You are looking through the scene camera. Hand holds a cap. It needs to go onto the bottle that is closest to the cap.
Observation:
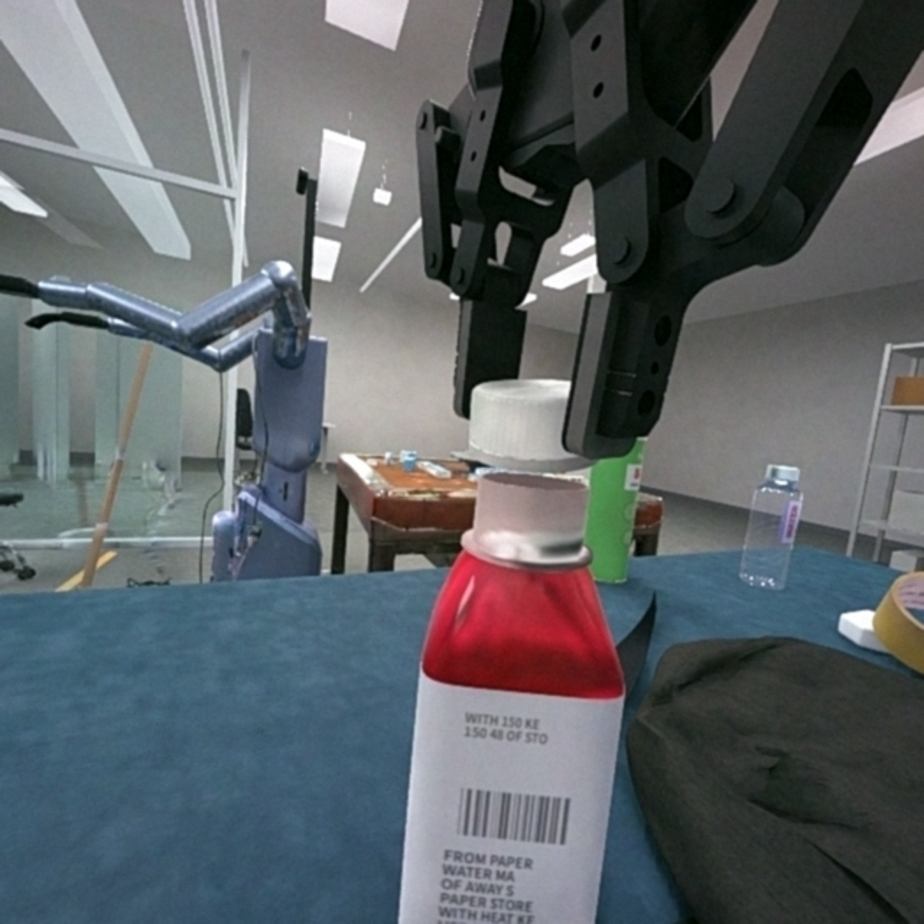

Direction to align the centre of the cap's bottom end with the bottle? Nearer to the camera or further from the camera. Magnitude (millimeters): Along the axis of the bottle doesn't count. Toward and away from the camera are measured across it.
Hard to tell from this view: probably between 12.0 mm nearer and 4.0 mm further. A closer look or another angle would help.
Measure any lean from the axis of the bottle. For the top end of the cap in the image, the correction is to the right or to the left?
right
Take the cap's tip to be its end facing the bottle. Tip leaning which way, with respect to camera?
Away from the camera.
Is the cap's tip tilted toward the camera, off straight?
No.
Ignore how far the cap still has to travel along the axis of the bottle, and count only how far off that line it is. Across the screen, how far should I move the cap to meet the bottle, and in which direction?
1.0 mm to the right
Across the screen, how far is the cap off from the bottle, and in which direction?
1.0 mm to the left
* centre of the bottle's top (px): (533, 480)
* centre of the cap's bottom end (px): (533, 451)
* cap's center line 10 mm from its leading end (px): (535, 419)
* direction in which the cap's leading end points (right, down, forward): [0.00, 0.95, 0.32]
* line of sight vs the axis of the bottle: 83°
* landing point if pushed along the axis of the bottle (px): (530, 479)
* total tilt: 14°
